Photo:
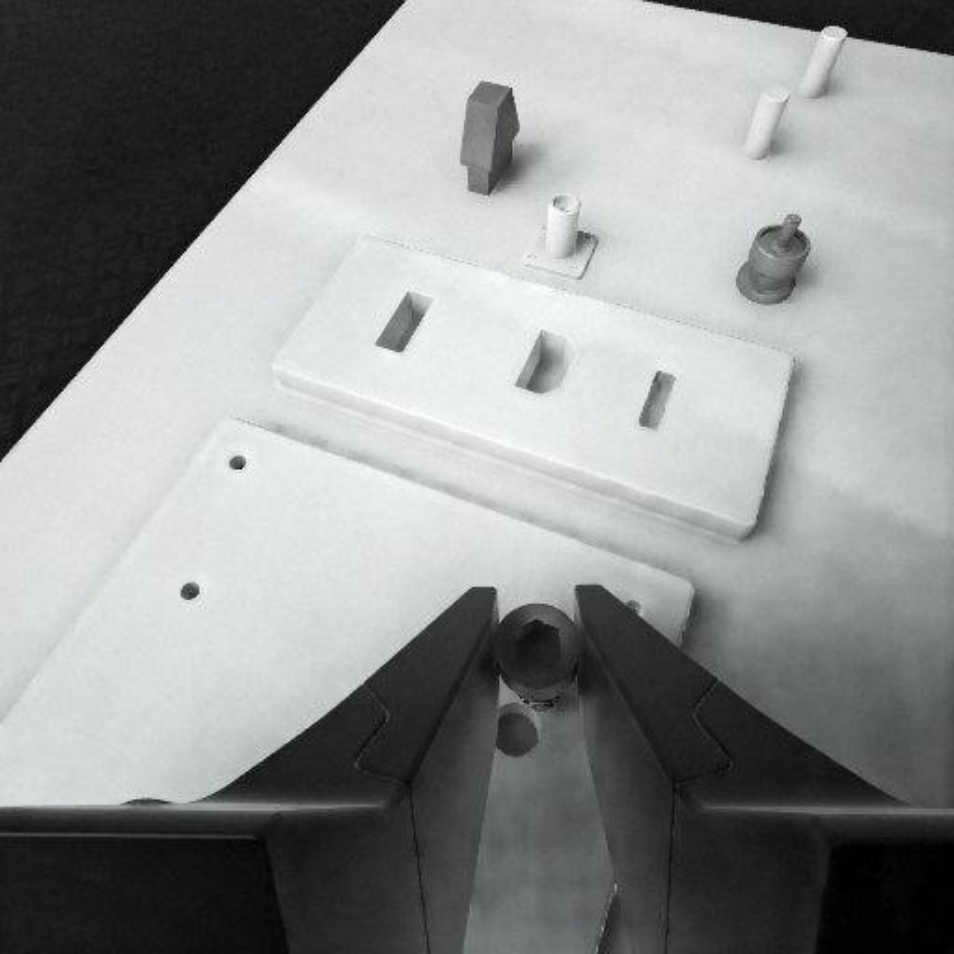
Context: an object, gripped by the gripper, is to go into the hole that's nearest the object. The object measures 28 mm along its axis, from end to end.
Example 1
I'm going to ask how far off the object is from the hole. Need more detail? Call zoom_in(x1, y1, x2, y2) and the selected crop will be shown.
zoom_in(410, 560, 620, 770)
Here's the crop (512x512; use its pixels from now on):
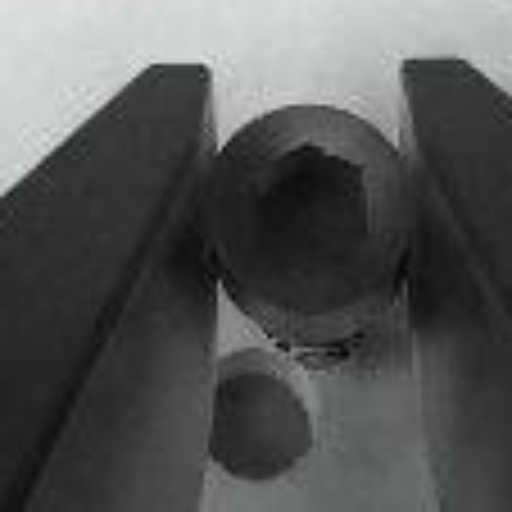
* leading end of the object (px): (313, 312)
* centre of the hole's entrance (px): (256, 412)
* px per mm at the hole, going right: 13.6
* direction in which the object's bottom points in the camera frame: [0.09, 0.50, 0.86]

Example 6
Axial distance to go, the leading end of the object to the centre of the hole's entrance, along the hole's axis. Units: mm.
Can't tell exactly when looking along the axis: about 0 to 9 mm. A side view would help.
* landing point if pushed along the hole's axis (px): (313, 315)
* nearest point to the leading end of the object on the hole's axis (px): (256, 409)

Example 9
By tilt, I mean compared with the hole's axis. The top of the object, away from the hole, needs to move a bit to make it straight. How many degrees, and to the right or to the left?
4° to the right

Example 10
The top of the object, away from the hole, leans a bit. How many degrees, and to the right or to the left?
4° to the left

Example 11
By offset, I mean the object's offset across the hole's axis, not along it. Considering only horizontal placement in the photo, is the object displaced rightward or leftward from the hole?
It's displaced rightward.

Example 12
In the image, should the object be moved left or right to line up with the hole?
Left

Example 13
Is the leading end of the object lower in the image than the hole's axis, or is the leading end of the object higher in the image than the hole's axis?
higher

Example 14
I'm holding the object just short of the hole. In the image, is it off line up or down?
up

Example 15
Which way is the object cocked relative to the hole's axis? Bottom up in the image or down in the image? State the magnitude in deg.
0°
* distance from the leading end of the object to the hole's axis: 8.2 mm
